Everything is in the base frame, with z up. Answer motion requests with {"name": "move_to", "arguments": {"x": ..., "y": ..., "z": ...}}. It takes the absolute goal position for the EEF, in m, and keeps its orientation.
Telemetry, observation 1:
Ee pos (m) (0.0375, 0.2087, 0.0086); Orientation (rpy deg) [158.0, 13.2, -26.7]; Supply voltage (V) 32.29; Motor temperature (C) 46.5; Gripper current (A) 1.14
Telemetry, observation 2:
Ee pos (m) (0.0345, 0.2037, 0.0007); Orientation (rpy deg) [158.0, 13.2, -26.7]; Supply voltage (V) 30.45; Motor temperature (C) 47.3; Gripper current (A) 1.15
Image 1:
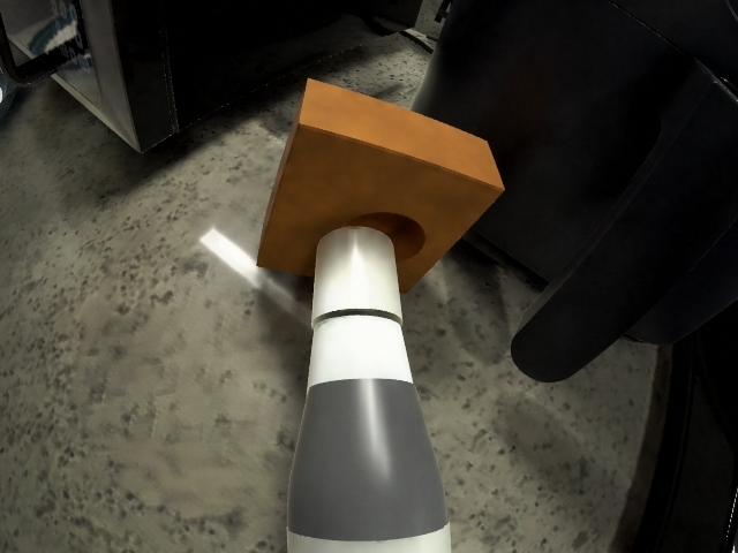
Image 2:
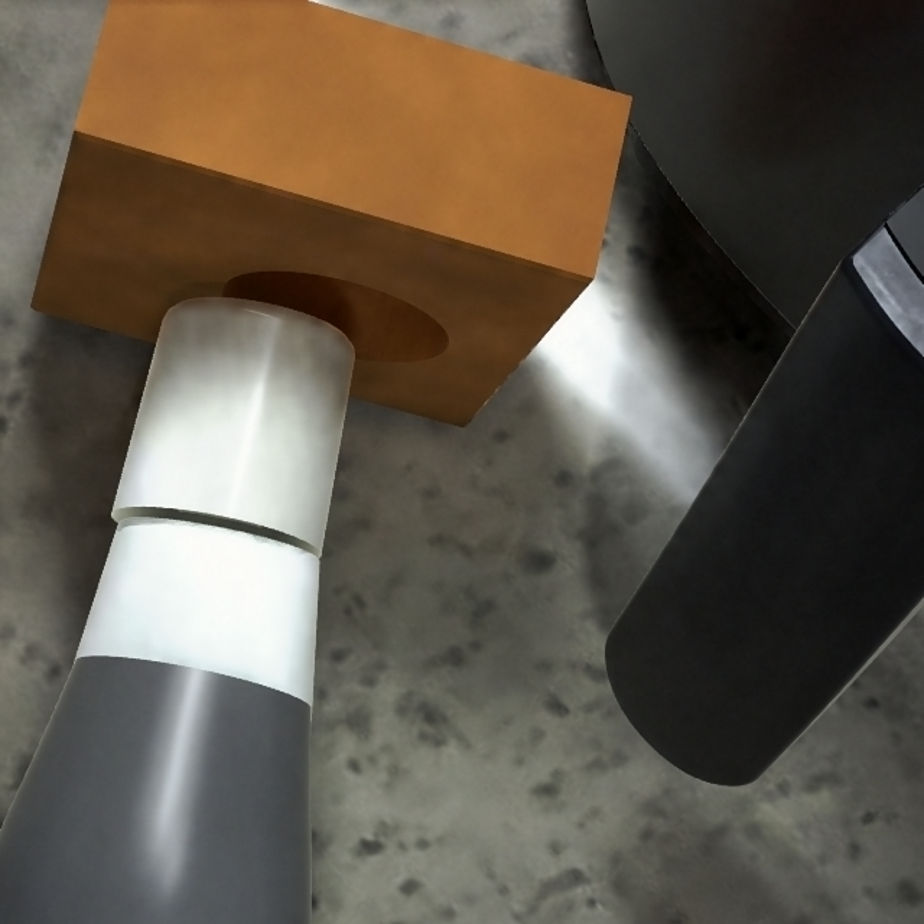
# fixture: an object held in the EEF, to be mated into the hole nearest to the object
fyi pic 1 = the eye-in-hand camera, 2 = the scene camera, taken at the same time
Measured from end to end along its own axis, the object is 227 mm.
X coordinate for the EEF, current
0.0345 m
